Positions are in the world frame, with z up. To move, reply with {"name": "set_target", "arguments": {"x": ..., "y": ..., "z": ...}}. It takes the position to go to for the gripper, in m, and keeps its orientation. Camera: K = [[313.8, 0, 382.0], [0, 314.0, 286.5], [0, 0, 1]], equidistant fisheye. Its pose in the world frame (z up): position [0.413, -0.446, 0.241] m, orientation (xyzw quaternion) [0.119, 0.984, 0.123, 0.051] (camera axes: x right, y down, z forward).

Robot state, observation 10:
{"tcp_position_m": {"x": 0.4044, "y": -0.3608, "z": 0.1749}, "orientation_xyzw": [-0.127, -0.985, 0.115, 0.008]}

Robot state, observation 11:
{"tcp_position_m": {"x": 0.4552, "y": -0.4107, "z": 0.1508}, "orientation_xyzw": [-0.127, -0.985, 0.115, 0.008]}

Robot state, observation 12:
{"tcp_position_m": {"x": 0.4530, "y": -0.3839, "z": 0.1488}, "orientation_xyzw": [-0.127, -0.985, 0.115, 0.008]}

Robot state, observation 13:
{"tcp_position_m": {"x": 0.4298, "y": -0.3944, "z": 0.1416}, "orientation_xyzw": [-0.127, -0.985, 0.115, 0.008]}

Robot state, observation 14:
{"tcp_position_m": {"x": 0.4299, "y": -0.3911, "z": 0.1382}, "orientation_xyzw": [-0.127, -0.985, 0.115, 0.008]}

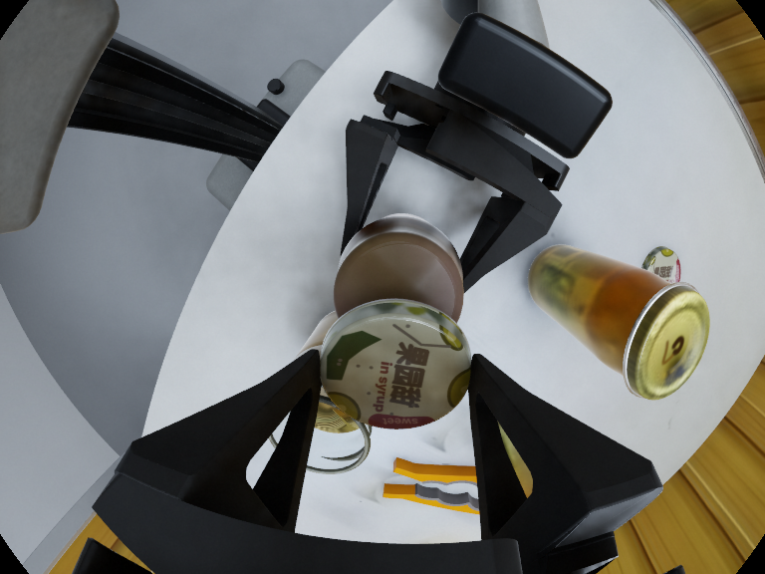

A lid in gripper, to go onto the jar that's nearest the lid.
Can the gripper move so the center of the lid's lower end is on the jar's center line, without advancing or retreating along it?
{"name": "set_target", "arguments": {"x": 0.4239, "y": -0.4135, "z": 0.1382}}

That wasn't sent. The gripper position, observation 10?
{"x": 0.4044, "y": -0.3608, "z": 0.1749}
